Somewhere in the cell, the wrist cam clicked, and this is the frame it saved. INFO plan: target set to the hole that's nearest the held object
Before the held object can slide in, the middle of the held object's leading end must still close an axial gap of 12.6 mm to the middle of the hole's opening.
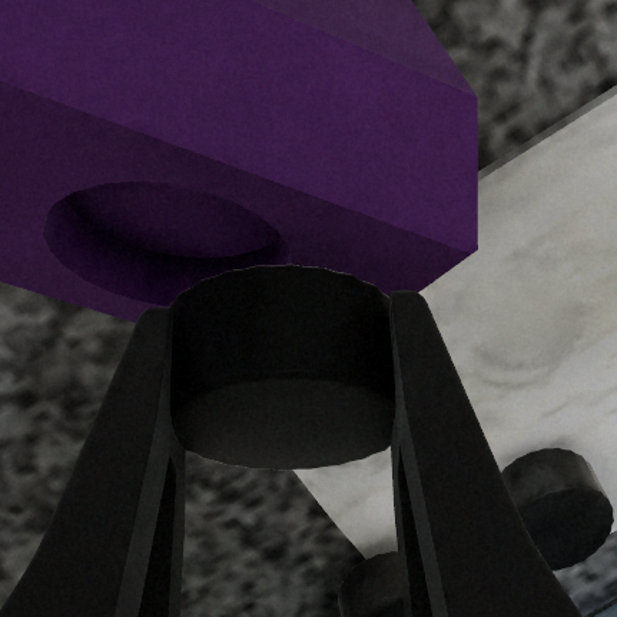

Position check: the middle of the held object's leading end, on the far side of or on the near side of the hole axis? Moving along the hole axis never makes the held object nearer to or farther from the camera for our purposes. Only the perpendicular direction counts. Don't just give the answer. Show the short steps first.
Leading end at (282, 319), hole at (168, 250)
Gap along the axis ≈ 12.6 mm
Pushed straight in, it lands at (293, 225)
Its miss has a component of 41.8 px to the near side
Scale that way ≈ 4.16 px/mm
Offset = 41.8 / 4.16 = 10.0 mm
So: Near side
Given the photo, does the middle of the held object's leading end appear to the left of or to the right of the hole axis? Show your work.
Leading end at (282, 319), hole at (168, 250)
Gap along the axis ≈ 12.6 mm
Pushed straight in, it lands at (293, 225)
Its miss has a component of 120.2 px right
Scale that way ≈ 8.13 px/mm
Offset = 120.2 / 8.13 = 14.8 mm
So: Right
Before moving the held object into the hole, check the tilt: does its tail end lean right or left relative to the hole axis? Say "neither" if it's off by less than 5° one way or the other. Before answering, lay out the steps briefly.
Leading end at (282, 319)
10 mm back along its center line: (284, 402)
If it were straight, that would be at (273, 402)
The difference has a component of 10.8 px right
At about 9.2 px/mm, that's 10.8 / 9.2 = 1.2 mm
Its tail end leans asin(1.2 / 10) = 7° that way, so its leading end points left
So: Right
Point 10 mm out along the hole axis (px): (154, 321)
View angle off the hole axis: 60°
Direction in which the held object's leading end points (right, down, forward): [-0.04, -0.80, 0.60]
